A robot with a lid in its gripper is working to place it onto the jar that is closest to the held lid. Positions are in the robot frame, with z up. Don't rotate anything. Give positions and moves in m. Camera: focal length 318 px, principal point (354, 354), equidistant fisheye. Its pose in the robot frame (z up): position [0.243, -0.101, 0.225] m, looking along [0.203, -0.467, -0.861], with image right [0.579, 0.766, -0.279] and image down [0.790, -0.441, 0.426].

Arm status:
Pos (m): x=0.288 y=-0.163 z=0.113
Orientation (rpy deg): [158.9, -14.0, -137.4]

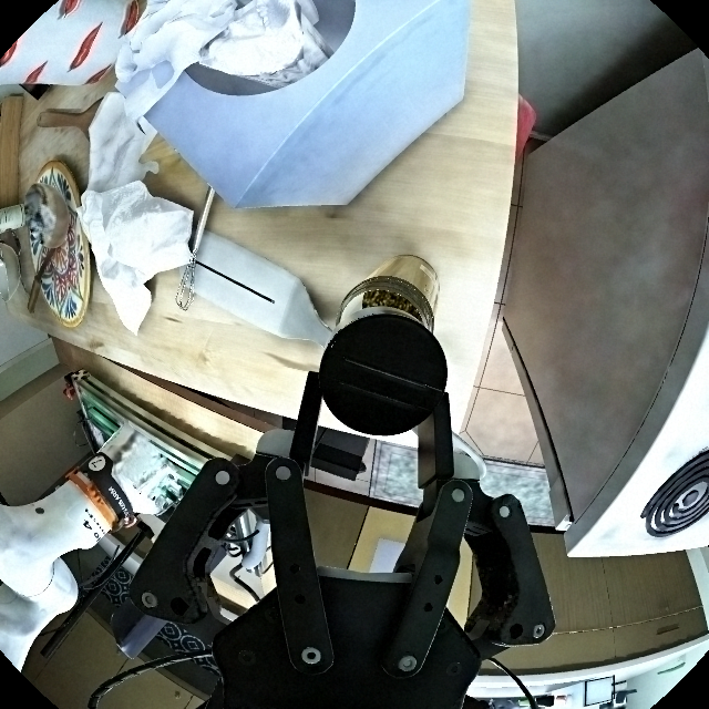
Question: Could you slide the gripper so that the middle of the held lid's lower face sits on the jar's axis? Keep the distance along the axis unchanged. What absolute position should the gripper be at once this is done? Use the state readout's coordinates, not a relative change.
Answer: x=0.279 y=-0.160 z=0.113
